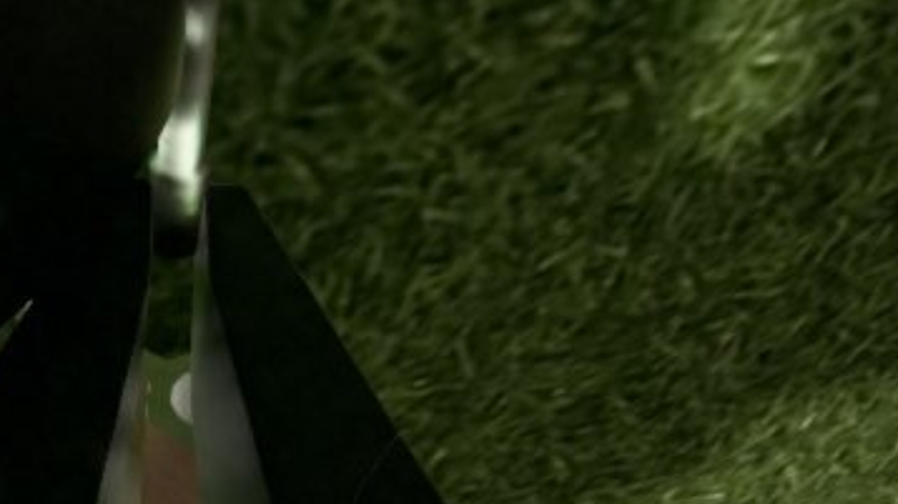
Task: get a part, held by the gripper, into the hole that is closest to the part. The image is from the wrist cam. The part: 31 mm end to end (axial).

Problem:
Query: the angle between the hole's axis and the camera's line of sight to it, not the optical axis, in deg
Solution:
37

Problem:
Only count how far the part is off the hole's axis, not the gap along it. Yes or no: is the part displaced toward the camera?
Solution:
Yes

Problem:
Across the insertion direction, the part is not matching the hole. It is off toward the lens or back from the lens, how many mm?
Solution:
Toward the lens, 3.2 mm.

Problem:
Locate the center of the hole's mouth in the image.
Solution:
(207, 398)

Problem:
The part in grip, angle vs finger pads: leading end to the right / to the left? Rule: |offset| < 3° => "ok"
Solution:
ok

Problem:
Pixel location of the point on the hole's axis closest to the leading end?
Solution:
(227, 219)

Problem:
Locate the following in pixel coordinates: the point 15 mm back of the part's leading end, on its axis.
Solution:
(184, 122)

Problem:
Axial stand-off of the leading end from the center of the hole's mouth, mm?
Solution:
29.3 mm

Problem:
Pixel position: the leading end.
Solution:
(173, 236)

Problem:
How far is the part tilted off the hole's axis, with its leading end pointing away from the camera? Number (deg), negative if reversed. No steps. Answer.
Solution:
1

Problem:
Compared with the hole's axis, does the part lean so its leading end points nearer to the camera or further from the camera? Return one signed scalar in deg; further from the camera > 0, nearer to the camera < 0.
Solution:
1

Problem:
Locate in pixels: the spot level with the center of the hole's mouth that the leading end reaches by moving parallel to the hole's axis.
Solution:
(161, 416)

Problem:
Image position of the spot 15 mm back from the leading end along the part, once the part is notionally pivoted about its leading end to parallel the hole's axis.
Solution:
(182, 120)

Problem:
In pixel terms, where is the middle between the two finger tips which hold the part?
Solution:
(166, 218)
